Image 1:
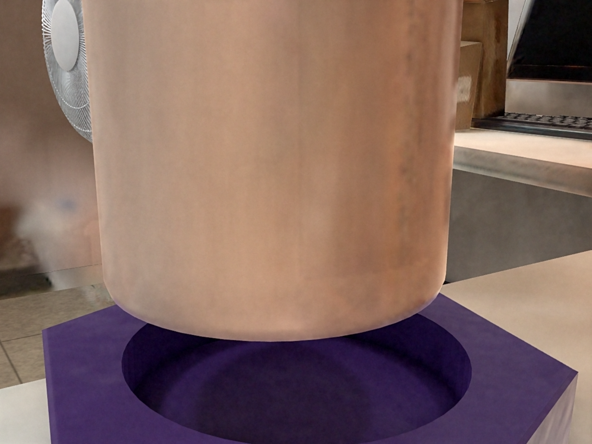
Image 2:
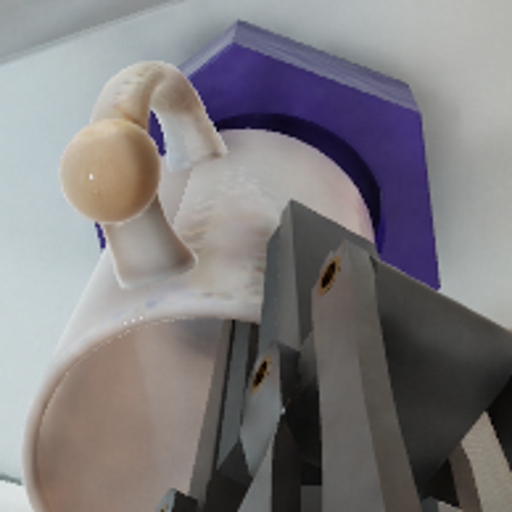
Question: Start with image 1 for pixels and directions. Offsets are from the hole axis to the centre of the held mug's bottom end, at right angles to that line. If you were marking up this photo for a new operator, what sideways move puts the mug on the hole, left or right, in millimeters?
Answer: Right, 5.6 mm
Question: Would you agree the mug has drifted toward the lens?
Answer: No
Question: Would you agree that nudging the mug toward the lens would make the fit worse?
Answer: No
